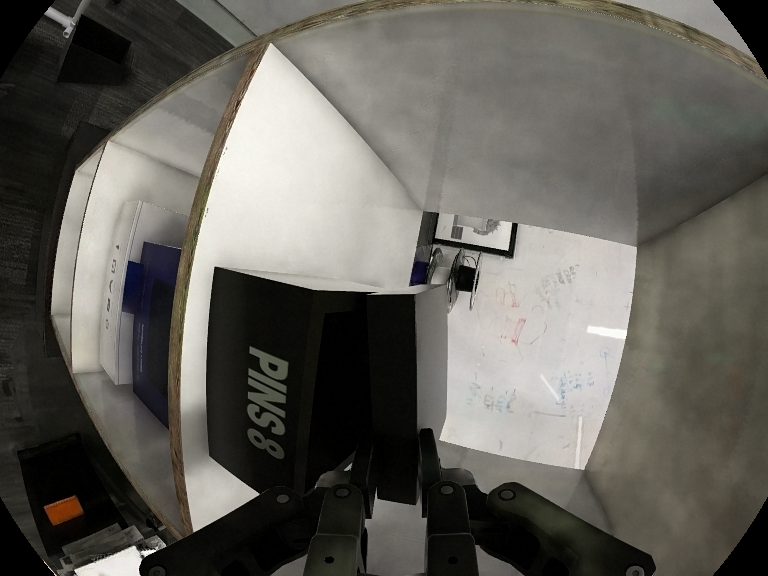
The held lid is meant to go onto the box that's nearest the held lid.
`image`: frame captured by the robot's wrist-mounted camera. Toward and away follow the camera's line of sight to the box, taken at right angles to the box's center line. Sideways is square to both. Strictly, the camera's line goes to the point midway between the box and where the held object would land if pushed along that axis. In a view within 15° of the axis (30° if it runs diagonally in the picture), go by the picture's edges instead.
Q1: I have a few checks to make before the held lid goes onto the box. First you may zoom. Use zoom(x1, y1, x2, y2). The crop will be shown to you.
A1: zoom(140, 156, 560, 576)
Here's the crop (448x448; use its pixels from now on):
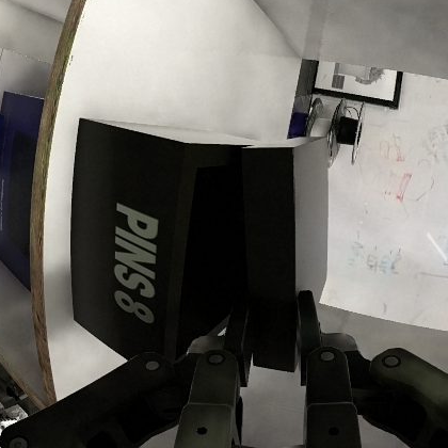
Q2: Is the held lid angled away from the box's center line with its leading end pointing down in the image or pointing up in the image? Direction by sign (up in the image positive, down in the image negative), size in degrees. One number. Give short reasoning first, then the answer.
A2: Leading end at x=281, y=234
10 mm back along its center line: x=299, y=235
If it were straight, that would be at x=299, y=239
The difference has a component of 3.9 px up in the image
At about 1.9 px/mm, that's 3.9 / 1.9 = 2.1 mm
Its rear end leans asin(2.1 / 10) = 12° that way, so its leading end points down in the image
Final answer: -12
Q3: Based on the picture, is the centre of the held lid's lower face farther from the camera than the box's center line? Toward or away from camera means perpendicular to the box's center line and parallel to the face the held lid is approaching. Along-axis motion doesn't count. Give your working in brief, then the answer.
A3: Leading end at x=281, y=234, box at x=234, y=249
Gap along the axis ≈ 13.0 mm
Pushed straight on, it lands at x=259, y=228
Its miss has a component of 16.8 px farther from the camera
Scale that way ≈ 0.68 px/mm
Offset = 16.8 / 0.68 = 24.7 mm
Final answer: yes
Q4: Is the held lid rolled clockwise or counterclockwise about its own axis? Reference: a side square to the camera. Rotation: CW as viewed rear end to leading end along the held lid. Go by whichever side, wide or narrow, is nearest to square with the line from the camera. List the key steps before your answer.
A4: Across its leading end, its midline runs from x=278, y=140 to x=282, y=312
Square to the camera, that would run from x=287, y=144 to x=274, y=324
So it's rolled about 20° counterclockwise
Final answer: counterclockwise
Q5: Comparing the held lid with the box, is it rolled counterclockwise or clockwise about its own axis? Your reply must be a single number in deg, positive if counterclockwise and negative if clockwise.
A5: 4
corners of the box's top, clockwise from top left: x=186, y=142, x=286, y=145, x=257, y=296, x=162, y=384
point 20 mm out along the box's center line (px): x=274, y=262
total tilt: 12°
